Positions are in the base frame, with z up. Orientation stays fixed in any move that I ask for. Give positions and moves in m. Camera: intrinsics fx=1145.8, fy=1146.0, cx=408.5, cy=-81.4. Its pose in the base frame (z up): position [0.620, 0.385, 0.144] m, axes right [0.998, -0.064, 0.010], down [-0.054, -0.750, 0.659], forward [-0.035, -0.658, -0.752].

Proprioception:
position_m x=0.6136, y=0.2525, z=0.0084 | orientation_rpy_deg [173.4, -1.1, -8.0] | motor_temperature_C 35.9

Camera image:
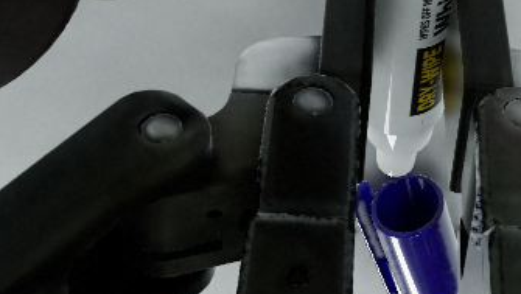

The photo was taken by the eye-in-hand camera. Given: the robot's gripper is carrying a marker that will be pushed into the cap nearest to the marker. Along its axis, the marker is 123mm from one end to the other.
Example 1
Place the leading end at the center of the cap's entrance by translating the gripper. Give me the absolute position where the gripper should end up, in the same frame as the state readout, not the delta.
x=0.6154, y=0.2398, z=0.0055
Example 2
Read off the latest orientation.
[173.4, -1.1, -8.0]
